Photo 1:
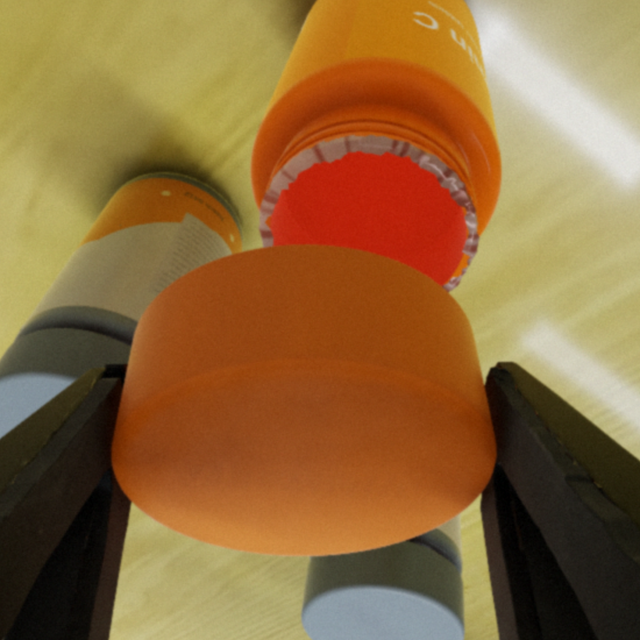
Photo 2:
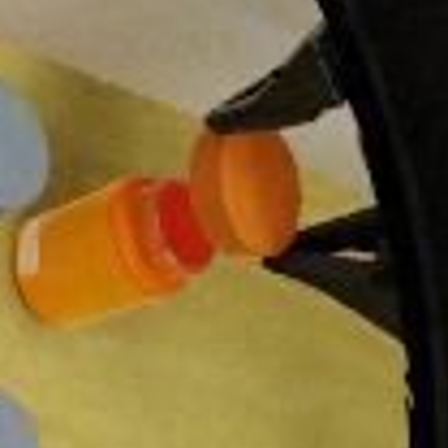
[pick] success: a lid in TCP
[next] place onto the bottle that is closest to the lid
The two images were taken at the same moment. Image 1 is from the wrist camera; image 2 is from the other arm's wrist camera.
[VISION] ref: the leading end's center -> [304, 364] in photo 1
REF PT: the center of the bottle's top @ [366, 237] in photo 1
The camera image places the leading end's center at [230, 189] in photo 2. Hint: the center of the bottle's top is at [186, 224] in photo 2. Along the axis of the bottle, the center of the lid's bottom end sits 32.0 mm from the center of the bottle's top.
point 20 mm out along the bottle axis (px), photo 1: [358, 308]
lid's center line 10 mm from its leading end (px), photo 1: [304, 423]
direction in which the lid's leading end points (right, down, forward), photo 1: [-0.02, -0.69, 0.72]
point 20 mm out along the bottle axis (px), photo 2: [219, 212]
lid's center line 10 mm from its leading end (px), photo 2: [248, 187]
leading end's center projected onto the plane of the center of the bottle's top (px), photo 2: [176, 210]
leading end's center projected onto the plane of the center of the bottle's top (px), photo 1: [328, 241]
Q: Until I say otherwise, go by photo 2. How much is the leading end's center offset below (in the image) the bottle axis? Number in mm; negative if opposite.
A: -6.4
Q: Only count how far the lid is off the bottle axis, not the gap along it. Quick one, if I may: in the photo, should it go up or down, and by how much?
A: Down, 6.4 mm
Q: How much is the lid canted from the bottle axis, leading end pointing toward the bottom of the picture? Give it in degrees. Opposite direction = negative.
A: -10
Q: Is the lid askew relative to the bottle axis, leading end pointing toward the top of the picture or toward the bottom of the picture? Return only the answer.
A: up
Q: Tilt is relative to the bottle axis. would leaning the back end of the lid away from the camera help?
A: yes
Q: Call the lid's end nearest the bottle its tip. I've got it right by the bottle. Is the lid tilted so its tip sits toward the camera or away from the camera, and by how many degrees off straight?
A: Tip away from the camera, 6°
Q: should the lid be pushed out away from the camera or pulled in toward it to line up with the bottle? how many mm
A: pushed out away from the camera, 3.5 mm
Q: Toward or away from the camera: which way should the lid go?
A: Away from the camera
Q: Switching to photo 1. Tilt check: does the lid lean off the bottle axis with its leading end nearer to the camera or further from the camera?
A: nearer
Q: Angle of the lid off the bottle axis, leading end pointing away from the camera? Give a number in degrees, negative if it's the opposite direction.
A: -7
